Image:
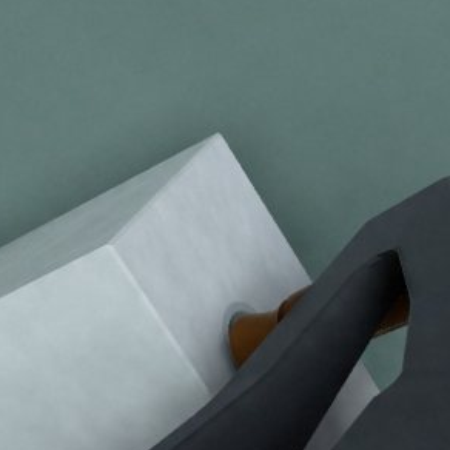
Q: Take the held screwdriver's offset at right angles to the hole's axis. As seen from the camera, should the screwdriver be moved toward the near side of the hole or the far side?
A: far
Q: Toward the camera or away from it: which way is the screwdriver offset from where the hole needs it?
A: Toward
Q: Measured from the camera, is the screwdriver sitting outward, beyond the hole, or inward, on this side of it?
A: Inward
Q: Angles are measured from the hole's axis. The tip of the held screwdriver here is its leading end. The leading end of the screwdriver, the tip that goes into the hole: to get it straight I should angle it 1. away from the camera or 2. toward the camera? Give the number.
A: 2
